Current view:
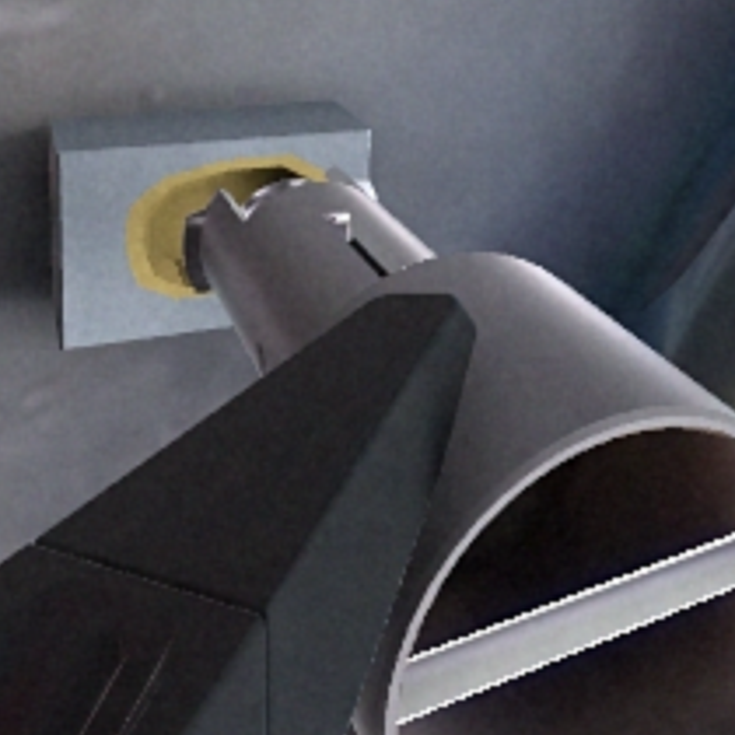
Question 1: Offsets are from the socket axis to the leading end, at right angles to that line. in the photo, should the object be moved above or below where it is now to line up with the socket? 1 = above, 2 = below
2

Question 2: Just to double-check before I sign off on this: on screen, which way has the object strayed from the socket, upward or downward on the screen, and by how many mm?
Upward, 10.6 mm

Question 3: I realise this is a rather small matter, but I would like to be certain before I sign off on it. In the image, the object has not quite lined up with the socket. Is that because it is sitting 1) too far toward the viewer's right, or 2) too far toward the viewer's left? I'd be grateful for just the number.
1

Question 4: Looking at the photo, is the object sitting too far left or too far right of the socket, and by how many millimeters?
Too far right, 1.5 mm
